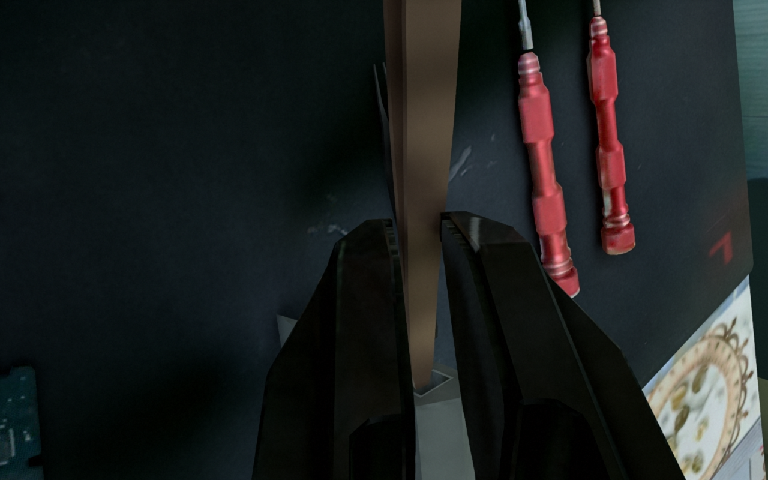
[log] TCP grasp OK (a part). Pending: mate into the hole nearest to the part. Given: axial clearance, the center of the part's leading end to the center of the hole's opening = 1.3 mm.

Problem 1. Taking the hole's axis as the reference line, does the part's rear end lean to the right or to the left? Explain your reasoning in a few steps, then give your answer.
Leading end at [419, 383]
50 mm back along its center line: [420, 178]
If it were straight, that would be at [400, 152]
The difference has a component of 17.1 px to the right
At about 5.54 px/mm, that's 17.1 / 5.54 = 3.1 mm
Its rear end leans asin(3.1 / 50) = 4° that way, so its leading end points to the left
Answer: right
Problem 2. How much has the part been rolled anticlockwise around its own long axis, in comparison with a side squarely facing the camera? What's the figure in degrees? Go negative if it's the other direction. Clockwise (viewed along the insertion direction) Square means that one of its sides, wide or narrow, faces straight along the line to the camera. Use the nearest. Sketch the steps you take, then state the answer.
Across its leading end, its midline runs from [411, 386] to [426, 379]
Square to the camera, that would run from [410, 383] to [428, 383]
So it's rolled about 31° anticlockwise
Answer: 31
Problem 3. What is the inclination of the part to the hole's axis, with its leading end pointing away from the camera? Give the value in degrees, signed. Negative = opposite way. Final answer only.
17
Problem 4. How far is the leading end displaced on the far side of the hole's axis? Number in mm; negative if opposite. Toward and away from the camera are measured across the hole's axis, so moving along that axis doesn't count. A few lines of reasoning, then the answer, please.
Leading end at [419, 383], hole at [427, 382]
Gap along the axis ≈ 1.3 mm
Pushed straight in, it lands at [419, 388]
Its miss has a component of 5.3 px nearer to the camera
Scale that way ≈ 2.39 px/mm
Offset = 5.3 / 2.39 = 2.2 mm
Answer: -2.2
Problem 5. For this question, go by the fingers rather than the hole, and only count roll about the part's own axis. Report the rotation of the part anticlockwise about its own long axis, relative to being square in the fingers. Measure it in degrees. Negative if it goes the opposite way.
27
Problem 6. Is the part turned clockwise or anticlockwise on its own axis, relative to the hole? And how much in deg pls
clockwise, 15°
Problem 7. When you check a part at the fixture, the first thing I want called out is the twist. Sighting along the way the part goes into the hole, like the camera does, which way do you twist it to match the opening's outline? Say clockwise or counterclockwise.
counterclockwise
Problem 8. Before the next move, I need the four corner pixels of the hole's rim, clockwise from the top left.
[403, 387], [432, 370], [450, 378], [421, 395]
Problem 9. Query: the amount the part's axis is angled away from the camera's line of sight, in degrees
43°
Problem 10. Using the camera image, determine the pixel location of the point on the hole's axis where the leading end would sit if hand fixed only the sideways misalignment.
[426, 377]
